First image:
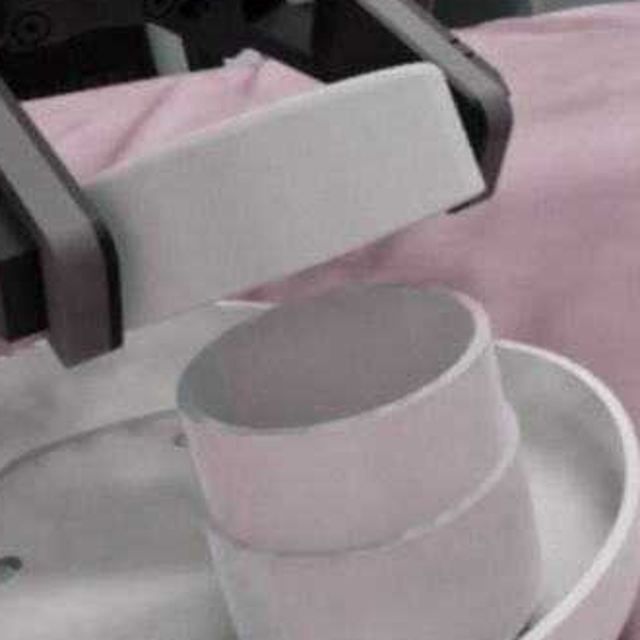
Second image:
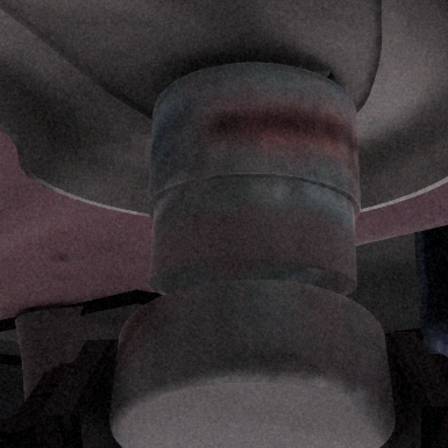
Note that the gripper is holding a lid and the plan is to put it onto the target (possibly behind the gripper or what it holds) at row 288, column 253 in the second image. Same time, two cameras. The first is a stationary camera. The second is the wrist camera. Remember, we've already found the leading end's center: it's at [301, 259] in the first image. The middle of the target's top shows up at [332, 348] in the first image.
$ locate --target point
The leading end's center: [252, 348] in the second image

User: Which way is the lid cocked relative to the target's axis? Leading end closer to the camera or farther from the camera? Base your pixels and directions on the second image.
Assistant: Farther

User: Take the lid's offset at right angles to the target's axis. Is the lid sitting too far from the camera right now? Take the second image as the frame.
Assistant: No
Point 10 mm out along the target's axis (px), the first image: [317, 285]
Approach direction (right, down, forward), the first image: [0.18, 0.93, 0.33]
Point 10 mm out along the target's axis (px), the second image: [252, 333]
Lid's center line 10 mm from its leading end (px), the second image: [252, 392]
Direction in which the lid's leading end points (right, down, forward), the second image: [-0.01, -0.80, 0.60]
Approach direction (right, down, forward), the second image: [0.01, -0.95, 0.32]
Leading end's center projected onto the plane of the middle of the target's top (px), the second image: [252, 285]
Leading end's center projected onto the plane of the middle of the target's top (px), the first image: [322, 344]
